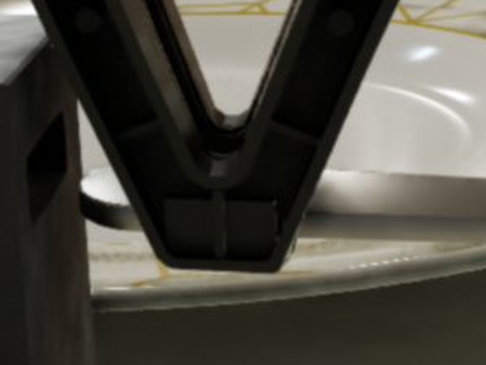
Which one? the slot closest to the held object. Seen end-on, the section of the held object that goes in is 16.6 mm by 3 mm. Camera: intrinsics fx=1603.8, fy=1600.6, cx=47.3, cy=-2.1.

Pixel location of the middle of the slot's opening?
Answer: (48, 165)

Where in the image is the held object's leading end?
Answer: (80, 192)

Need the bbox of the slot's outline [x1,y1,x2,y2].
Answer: [25, 106, 68, 231]

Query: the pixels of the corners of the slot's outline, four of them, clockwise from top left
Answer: (63, 106), (68, 172), (30, 231), (25, 158)

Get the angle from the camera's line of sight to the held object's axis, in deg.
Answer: 80

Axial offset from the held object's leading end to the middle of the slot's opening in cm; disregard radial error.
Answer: 0.31 cm

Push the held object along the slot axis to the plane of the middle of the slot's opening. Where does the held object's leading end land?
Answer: (53, 192)

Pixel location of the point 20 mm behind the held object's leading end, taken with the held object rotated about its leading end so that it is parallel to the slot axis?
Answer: (255, 190)

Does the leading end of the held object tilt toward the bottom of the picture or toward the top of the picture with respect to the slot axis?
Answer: up

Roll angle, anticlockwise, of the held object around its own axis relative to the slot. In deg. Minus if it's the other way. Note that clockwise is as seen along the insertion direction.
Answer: 3

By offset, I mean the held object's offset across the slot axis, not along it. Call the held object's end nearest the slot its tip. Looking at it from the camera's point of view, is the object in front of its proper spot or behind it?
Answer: behind

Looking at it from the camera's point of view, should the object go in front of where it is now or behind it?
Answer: front

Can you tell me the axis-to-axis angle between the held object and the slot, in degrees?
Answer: 3
